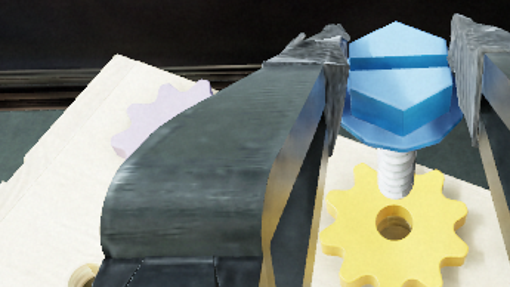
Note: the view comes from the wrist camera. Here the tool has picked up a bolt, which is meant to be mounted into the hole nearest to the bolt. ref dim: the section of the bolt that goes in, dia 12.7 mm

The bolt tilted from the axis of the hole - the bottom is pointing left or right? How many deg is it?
1 degree right
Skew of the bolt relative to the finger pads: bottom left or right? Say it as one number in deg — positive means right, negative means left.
0
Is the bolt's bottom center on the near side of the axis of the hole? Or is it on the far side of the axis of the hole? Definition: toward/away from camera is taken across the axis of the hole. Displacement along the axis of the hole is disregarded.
near side
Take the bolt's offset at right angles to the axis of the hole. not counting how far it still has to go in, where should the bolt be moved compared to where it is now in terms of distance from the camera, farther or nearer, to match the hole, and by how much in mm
farther, 4.2 mm
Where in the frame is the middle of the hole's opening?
(394, 222)
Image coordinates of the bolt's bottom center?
(396, 183)
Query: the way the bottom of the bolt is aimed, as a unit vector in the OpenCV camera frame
[0.02, 0.67, 0.74]
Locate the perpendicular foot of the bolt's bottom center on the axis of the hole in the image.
(396, 170)
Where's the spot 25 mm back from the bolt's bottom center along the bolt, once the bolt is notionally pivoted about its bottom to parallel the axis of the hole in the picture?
(398, 140)
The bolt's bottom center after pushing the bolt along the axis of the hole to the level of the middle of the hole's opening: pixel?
(393, 233)
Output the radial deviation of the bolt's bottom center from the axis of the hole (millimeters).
4.2
